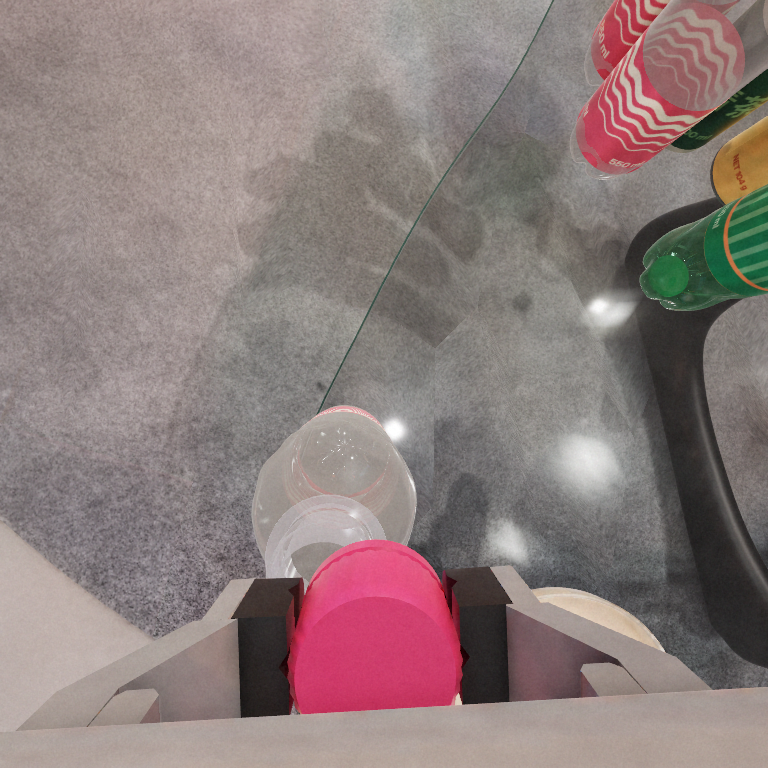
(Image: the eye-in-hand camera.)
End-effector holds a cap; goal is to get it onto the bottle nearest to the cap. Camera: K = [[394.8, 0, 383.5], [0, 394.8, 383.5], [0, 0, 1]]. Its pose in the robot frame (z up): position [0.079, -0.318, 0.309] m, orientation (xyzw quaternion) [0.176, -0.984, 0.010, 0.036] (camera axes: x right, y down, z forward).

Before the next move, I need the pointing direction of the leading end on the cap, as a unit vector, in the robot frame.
[-0.04, -0.02, -1.00]
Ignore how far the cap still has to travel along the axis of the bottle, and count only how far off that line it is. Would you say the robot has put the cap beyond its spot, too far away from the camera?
Yes
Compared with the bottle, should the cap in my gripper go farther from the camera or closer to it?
It should go closer to the camera.
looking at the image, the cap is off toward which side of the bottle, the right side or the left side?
the right side
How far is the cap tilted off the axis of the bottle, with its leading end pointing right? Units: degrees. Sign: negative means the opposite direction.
3
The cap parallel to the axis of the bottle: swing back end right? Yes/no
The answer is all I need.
yes
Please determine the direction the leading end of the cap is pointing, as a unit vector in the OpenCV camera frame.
[-0.03, 0.00, 1.00]
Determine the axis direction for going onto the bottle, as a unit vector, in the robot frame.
[0.00, 0.00, -1.00]
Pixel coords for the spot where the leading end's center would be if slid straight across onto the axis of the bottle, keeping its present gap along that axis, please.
(320, 601)
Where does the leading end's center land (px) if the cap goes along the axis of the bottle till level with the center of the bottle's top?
(374, 599)
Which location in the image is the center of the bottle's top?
(322, 590)
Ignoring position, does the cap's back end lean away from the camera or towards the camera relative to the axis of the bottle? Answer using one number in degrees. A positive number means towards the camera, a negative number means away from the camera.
0
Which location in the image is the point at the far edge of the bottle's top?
(320, 647)
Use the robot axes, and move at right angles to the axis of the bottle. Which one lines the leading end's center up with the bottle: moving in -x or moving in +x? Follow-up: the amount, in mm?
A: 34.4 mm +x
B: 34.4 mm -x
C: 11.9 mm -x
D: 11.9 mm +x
D
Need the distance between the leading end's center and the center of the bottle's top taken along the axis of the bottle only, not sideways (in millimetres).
4.6
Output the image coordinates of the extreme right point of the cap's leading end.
(446, 612)
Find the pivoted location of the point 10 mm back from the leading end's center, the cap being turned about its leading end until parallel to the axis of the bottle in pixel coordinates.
(377, 641)
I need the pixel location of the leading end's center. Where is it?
(375, 611)
